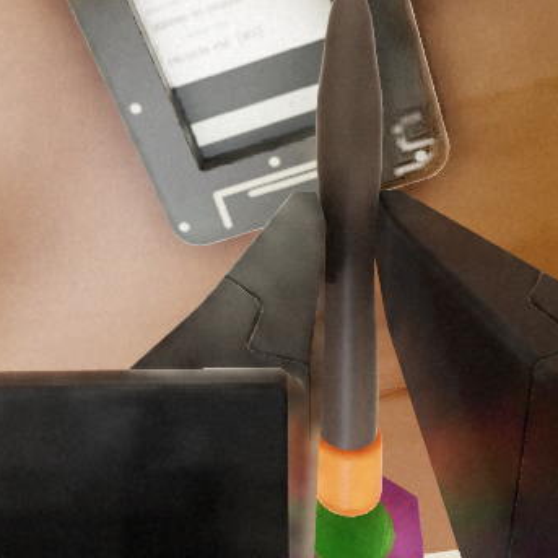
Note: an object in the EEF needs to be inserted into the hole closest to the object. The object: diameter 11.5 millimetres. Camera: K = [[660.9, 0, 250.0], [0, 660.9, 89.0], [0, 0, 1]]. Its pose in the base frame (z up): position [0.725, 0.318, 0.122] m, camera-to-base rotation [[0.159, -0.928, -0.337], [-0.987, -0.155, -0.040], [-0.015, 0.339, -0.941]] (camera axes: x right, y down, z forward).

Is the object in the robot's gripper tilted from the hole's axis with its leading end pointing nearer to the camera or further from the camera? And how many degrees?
nearer, 7°
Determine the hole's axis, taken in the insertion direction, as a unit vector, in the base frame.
[-0.99, -0.13, 0.00]
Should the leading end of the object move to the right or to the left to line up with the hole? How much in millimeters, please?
0 mm
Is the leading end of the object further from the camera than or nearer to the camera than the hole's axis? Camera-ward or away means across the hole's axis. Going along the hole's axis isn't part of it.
further
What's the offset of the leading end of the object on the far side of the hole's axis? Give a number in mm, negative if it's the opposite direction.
4
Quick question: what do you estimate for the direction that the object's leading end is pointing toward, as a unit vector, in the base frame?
[-0.97, -0.18, 0.14]
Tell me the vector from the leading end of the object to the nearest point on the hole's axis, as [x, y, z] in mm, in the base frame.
[-0.1, 0.4, 4.1]
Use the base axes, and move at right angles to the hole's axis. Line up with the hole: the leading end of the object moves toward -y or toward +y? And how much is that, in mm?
0 mm
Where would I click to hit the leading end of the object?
[347, 492]
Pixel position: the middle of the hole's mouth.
[346, 524]
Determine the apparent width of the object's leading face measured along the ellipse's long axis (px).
69 px
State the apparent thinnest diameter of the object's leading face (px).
53 px
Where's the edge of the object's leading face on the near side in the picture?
[343, 520]
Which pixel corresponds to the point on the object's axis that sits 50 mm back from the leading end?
[348, 218]
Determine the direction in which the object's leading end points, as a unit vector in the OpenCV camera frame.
[0.03, 0.98, 0.20]
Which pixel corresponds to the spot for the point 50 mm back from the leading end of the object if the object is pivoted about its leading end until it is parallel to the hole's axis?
[374, 240]
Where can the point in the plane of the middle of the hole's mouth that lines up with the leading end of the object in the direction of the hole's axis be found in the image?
[346, 501]
